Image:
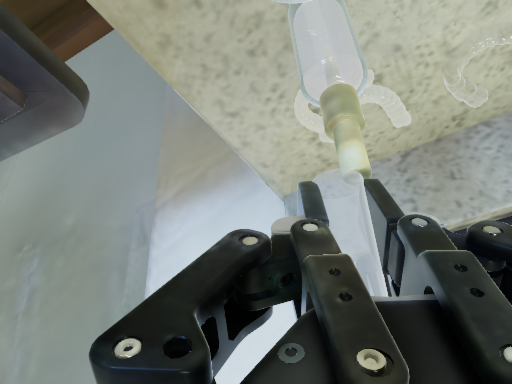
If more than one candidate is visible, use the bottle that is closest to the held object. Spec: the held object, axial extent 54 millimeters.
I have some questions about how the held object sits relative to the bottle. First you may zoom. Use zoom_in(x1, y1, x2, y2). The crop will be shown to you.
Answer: zoom_in(250, 110, 410, 270)
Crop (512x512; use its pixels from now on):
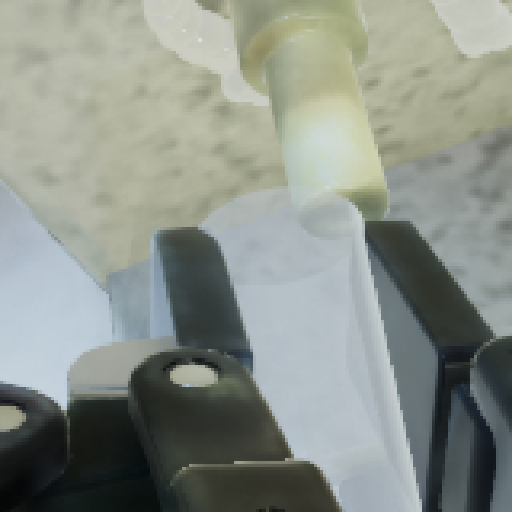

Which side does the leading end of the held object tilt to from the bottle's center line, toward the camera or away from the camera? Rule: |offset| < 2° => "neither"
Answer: neither

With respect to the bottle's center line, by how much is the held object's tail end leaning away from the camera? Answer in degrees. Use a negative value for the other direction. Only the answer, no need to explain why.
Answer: 1

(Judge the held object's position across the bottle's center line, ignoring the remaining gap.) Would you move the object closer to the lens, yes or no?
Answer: No
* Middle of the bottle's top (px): x=344, y=215
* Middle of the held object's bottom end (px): x=276, y=238
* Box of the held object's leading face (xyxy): [192, 185, 363, 285]
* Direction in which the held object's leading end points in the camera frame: [-0.03, -0.82, 0.58]
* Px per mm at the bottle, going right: 8.0
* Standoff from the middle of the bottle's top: 4.4 mm
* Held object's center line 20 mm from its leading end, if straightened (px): x=304, y=374
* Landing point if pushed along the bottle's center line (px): x=271, y=211
